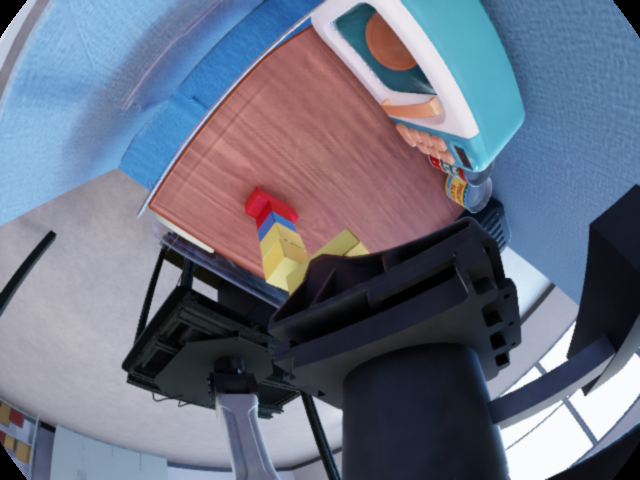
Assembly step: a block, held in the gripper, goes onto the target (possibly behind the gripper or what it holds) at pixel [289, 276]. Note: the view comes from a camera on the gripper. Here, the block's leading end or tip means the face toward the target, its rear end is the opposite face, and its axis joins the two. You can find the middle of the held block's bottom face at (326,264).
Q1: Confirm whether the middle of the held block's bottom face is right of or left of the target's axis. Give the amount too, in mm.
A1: 31.1 mm right
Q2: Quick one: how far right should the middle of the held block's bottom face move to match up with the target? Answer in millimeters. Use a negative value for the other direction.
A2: -31.1
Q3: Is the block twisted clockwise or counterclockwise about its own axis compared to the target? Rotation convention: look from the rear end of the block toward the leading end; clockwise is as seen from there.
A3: clockwise
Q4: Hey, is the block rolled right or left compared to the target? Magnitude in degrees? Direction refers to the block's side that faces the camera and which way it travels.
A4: 17.3° right
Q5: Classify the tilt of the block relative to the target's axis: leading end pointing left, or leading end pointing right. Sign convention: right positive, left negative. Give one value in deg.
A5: 1.1
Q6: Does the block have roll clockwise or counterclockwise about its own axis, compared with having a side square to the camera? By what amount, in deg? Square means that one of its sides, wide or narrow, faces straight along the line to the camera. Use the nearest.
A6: 12.2° counterclockwise
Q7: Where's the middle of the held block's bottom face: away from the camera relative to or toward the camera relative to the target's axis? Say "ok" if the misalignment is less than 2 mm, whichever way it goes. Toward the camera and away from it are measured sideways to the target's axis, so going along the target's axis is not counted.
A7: toward
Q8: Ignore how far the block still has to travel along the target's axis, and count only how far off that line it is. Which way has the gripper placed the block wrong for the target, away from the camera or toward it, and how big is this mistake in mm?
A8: Toward the camera, 6.0 mm.
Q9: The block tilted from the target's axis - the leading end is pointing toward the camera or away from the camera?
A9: away
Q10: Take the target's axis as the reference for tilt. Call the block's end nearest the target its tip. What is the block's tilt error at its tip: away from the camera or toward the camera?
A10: The tip is off by 11.3° away from the camera.
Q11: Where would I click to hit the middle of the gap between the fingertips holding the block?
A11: (329,270)
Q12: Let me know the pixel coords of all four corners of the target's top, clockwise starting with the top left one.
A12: (284,256), (313,269), (293,293), (265,283)
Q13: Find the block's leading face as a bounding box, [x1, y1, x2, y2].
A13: [284, 226, 367, 298]
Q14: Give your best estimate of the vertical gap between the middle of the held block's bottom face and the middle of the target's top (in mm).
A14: 10.9
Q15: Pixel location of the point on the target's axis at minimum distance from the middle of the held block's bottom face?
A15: (292,285)
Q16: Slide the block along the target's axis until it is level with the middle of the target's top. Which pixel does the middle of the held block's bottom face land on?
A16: (322,256)
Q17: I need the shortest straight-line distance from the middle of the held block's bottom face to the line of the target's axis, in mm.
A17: 31.7
